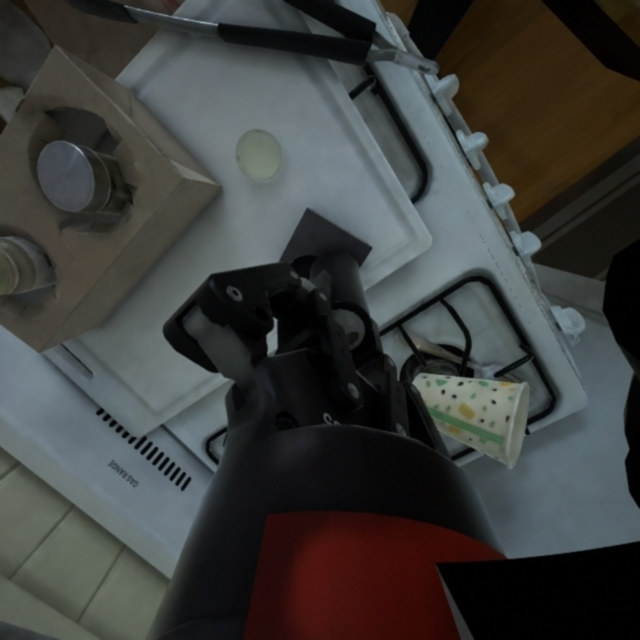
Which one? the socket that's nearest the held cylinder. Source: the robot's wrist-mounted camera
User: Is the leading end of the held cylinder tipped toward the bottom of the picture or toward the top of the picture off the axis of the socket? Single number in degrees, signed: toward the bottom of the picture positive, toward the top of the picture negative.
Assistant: -8.9
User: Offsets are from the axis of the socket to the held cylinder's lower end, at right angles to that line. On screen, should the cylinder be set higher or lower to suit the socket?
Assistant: lower
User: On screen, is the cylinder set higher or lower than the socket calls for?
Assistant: higher
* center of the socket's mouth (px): [309, 281]
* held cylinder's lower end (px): [335, 274]
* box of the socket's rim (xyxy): [283, 255, 335, 305]
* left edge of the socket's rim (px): [283, 281]
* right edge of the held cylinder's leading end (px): [359, 274]
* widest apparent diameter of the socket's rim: 52 px
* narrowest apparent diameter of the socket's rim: 50 px
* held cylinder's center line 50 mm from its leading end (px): [336, 300]
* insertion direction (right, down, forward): [0.05, -0.34, 0.94]
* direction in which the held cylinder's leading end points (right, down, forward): [0.03, -0.48, 0.88]
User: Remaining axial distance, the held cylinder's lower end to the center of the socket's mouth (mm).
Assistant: Unclear from nearly end-on: probably 0 to 27 mm. A side view would help.
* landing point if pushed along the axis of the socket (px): [335, 273]
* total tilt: 9.0 degrees
